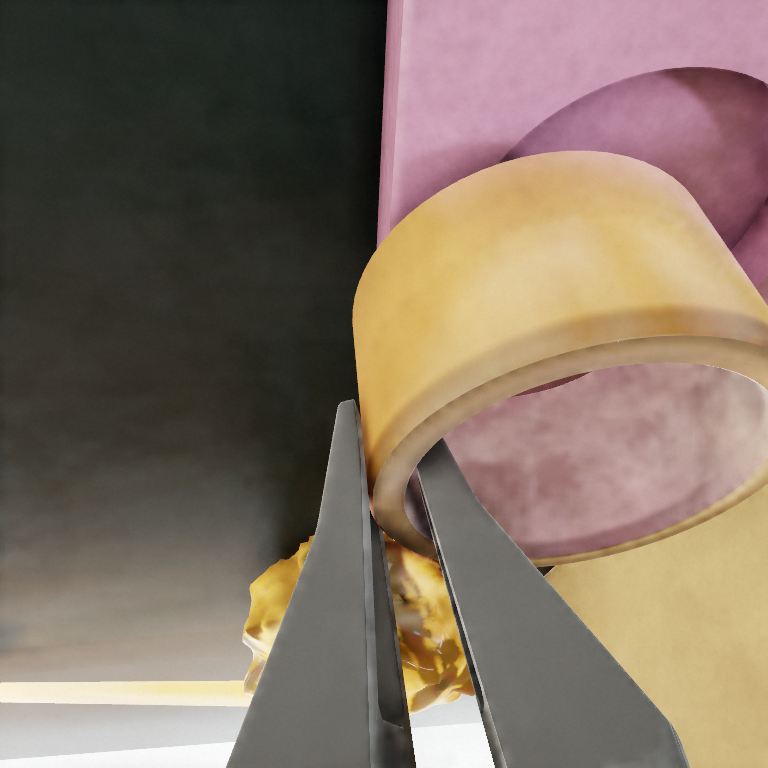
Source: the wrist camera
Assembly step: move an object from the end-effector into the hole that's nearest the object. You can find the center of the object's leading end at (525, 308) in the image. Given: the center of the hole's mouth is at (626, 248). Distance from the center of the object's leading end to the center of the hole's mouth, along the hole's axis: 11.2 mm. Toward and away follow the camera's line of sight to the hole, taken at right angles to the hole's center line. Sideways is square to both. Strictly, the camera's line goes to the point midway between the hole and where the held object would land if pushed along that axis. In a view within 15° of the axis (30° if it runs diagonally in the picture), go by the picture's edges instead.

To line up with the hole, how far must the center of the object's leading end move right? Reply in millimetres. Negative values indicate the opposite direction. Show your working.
Leading end at (525, 308), hole at (626, 248)
Gap along the axis ≈ 11.2 mm
Pushed straight in, it lands at (515, 279)
Its miss has a component of 113.3 px left
Scale that way ≈ 4.27 px/mm
Offset = 113.3 / 4.27 = 26.5 mm
Answer: 26.5
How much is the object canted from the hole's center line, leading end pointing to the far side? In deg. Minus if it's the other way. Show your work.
If it were straight, the object would be seen about 45° from end-on
It's seen about 48° from end-on
Its rear end leans 48 - 45 = 3° to the far side, so its leading end points to the near side
Answer: -3
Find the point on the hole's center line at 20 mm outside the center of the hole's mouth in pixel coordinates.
(656, 301)
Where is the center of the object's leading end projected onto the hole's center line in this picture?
(642, 277)
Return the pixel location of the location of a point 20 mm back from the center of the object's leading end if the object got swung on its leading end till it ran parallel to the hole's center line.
(546, 369)
